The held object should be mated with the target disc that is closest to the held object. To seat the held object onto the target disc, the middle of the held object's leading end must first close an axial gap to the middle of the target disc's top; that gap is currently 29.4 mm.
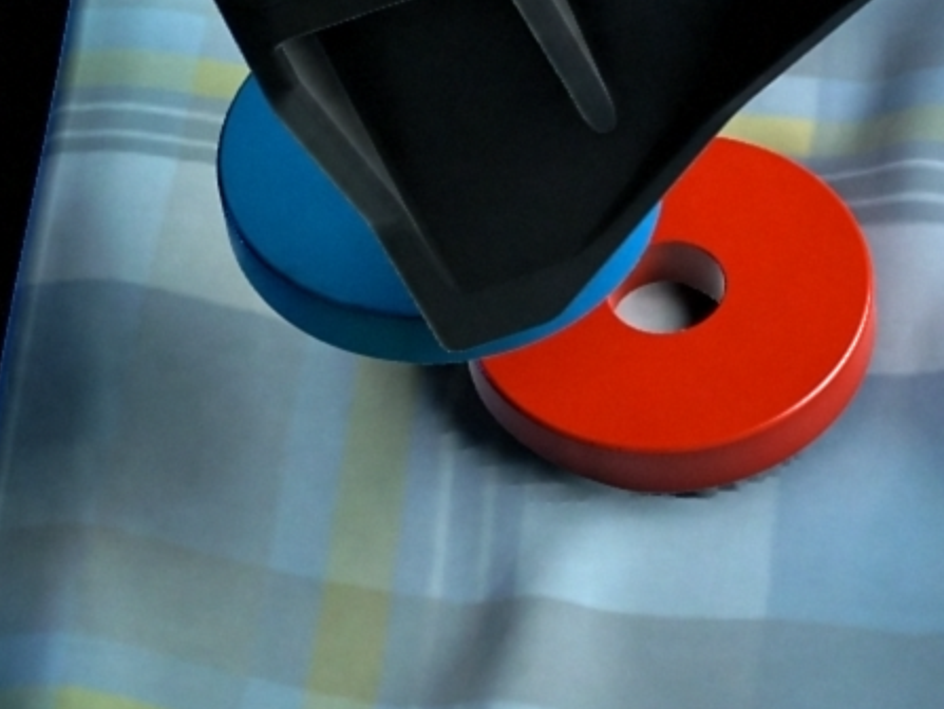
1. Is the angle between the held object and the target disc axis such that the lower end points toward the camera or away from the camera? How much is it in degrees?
Away, 1 degree
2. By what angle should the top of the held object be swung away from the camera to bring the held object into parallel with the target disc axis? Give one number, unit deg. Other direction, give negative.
+1
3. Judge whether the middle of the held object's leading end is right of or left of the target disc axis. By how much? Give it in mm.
Left, 21.7 mm
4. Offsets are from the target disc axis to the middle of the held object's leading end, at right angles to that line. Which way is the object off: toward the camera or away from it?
Toward the camera, 7.9 mm.
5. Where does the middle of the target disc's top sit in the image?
(665, 286)
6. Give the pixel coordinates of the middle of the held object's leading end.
(444, 193)
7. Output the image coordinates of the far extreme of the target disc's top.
(640, 131)
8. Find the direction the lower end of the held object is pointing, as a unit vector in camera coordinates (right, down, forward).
[0.08, 0.62, 0.78]
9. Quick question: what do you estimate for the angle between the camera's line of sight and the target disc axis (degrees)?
40 degrees
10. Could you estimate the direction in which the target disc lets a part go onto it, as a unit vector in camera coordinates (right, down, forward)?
[0.09, 0.63, 0.77]
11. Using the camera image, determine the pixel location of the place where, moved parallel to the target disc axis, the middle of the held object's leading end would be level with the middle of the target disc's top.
(475, 370)
